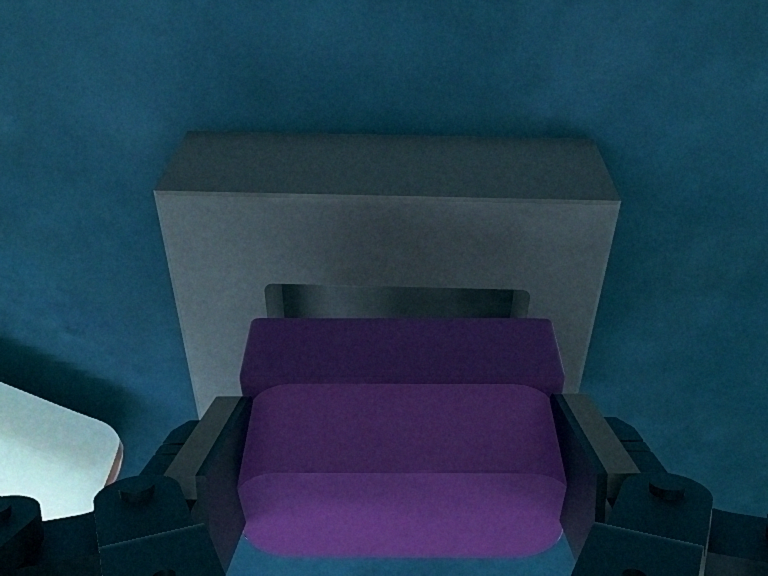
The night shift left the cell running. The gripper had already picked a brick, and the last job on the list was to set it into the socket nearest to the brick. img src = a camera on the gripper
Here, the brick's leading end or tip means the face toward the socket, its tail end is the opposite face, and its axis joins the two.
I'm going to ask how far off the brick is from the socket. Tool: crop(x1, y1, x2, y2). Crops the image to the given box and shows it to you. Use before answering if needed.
crop(140, 106, 610, 576)
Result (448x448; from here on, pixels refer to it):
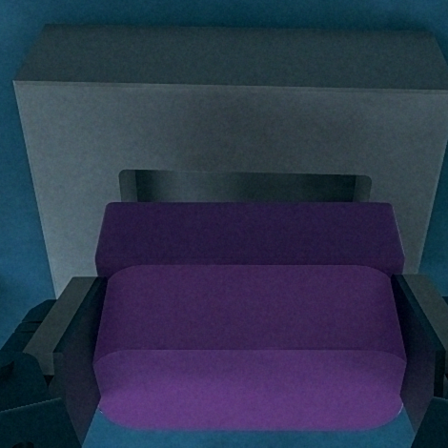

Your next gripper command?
Swing the brick's tail end 4° toward the viewer, pivoting on its leading end. Shift the brick 1.4 mm to the left and 13.9 mm away from the viewer. Then slide it straight in.

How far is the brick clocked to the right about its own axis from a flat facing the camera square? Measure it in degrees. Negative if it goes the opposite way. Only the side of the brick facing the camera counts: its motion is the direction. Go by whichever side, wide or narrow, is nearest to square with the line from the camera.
1

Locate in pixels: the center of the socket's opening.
(243, 222)

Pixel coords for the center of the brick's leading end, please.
(248, 250)

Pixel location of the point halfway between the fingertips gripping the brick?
(249, 321)

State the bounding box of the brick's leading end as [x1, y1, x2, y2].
[104, 201, 394, 294]

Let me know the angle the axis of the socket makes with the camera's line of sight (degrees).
40°

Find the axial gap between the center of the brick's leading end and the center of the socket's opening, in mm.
26.8 mm

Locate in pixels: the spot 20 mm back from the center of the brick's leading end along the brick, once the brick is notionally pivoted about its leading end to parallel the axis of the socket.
(247, 313)

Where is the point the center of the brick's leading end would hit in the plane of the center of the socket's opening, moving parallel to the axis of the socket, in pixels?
(249, 183)
